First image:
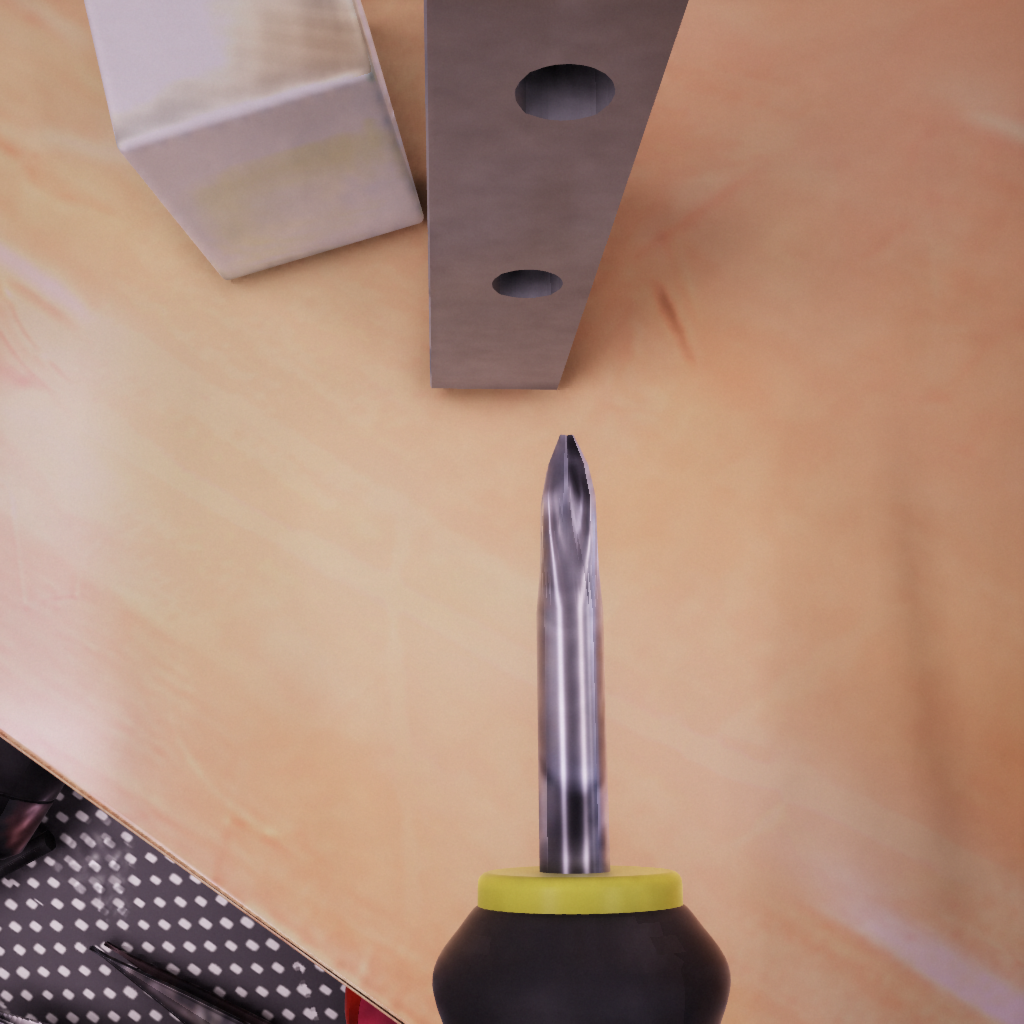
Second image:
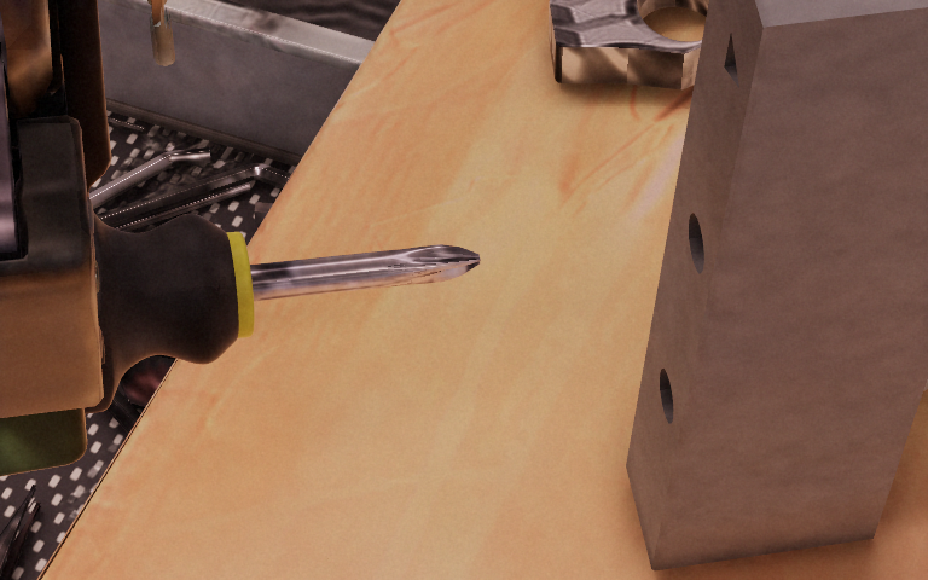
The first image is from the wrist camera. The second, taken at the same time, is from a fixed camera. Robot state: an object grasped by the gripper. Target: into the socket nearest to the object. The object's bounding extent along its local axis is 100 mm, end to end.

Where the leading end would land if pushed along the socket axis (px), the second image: (697, 230)
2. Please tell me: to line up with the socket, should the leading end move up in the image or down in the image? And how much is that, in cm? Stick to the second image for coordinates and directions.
Down, 0.20 cm
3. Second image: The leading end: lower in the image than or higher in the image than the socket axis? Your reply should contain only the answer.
Higher
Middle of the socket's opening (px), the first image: (564, 94)
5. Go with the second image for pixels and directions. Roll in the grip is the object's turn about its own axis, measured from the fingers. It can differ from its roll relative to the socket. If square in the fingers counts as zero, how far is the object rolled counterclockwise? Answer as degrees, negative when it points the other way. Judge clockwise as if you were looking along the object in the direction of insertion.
-7
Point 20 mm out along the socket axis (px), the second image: (575, 259)
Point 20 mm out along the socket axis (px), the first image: (567, 284)
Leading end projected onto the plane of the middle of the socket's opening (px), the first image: (559, 78)
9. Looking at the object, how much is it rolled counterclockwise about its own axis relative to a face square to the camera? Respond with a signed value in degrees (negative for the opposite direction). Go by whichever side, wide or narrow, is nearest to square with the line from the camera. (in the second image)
35
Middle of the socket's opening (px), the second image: (696, 243)
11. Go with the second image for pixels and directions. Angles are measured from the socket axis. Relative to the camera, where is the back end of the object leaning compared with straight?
Toward the camera
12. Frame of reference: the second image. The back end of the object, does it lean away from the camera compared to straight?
No
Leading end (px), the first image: (566, 436)
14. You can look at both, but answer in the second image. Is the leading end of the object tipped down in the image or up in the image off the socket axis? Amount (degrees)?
Down, 1 degree
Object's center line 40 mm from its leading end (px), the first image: (574, 906)
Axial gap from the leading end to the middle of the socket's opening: 3.56 cm
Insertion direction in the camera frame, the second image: [0.98, -0.13, 0.14]
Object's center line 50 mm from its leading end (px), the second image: (165, 292)
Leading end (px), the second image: (479, 259)
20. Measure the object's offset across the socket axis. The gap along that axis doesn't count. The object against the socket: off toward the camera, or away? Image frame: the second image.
toward the camera
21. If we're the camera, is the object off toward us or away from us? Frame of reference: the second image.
toward us
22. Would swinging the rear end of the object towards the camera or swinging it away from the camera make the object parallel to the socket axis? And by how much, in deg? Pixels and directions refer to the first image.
Away, 2 degrees
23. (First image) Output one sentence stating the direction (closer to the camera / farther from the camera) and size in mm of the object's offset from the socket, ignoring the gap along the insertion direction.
The object is 2.7 mm closer to the camera.
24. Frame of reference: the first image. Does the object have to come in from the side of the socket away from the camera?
No
